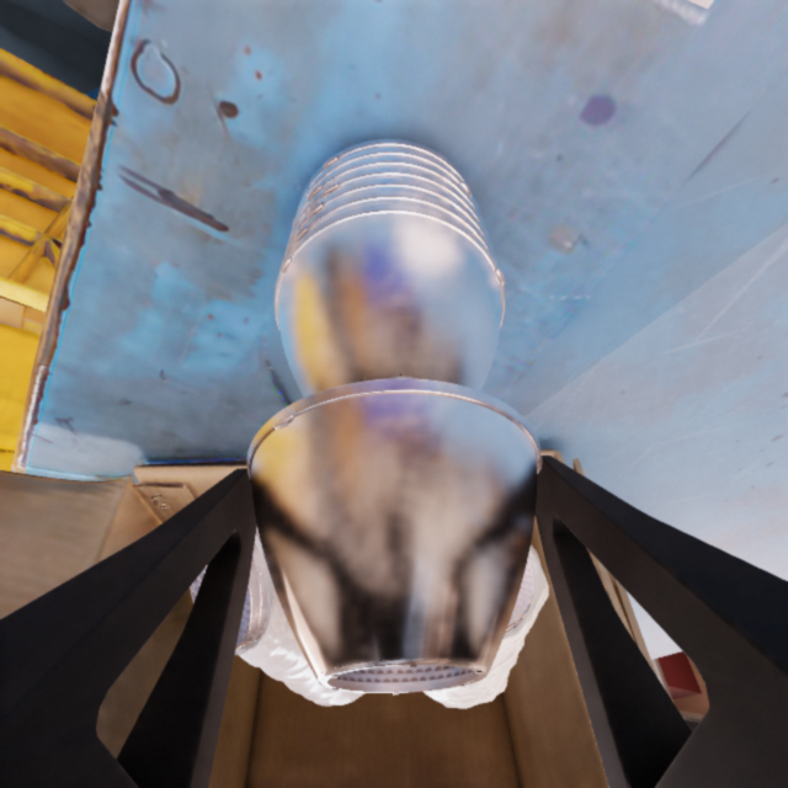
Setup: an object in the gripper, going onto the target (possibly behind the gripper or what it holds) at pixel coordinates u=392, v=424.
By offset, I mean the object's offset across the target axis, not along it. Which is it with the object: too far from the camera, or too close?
Too far from the camera, 9.8 mm.
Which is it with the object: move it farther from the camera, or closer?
Move it closer to the camera, 9.8 mm.
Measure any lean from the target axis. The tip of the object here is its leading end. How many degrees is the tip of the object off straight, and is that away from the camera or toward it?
4°, toward the camera
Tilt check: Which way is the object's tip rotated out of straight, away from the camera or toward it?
The tip is rotated 4° toward the camera.
